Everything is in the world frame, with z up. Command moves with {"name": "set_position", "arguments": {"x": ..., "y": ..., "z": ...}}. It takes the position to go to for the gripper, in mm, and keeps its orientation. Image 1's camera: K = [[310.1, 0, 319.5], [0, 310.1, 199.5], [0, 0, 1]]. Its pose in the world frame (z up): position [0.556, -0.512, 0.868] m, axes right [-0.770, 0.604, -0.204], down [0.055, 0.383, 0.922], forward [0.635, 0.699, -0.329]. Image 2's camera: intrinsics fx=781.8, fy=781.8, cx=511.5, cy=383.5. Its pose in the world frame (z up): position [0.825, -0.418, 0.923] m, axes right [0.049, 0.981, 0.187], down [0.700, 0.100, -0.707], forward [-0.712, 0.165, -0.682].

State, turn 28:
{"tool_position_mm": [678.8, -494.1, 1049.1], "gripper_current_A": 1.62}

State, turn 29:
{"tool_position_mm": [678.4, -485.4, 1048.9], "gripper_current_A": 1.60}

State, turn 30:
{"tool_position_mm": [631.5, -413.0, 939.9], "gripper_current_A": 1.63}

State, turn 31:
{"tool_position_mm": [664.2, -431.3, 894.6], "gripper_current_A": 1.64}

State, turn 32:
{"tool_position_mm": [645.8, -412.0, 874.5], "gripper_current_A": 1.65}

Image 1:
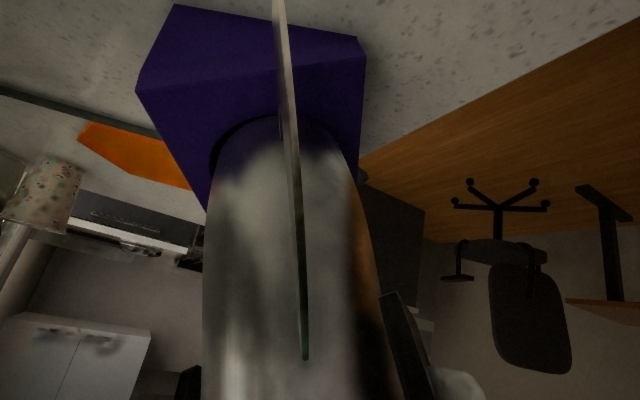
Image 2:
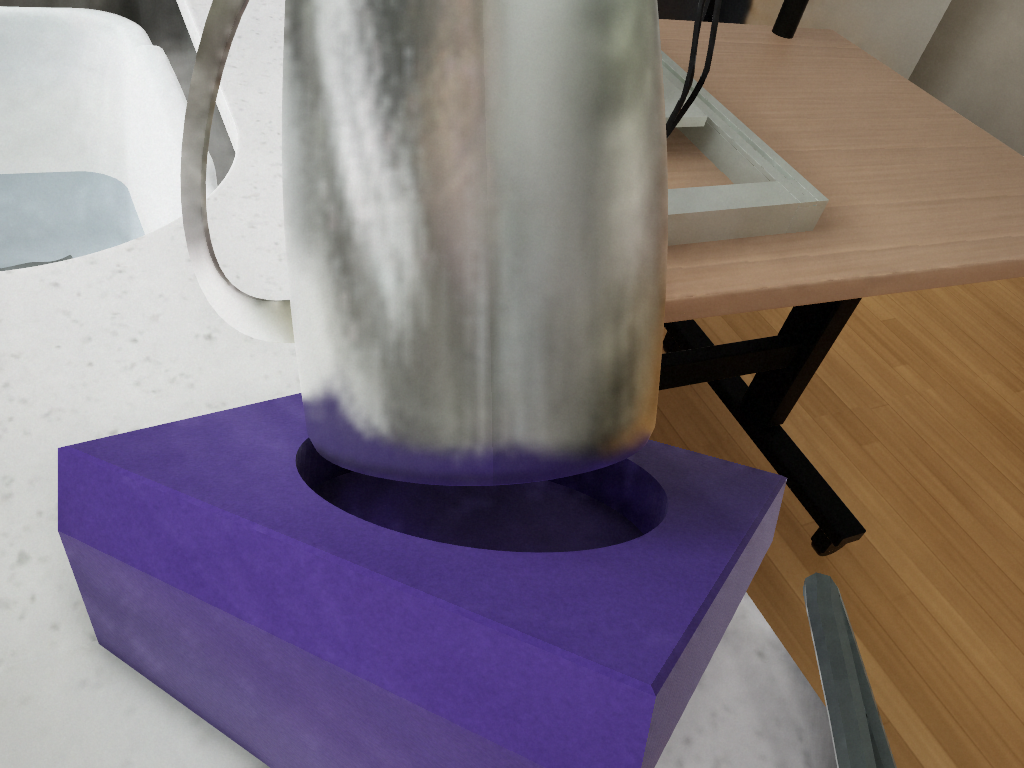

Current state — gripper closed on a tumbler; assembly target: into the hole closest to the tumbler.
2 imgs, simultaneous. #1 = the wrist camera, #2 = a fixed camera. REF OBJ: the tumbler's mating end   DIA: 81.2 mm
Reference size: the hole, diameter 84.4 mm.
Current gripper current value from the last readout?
1.65 A
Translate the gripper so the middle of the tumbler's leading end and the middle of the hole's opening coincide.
{"name": "set_position", "arguments": {"x": 654.2, "y": -411.3, "z": 871.9}}
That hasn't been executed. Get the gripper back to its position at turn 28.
{"name": "set_position", "arguments": {"x": 678.8, "y": -494.1, "z": 1049.1}}
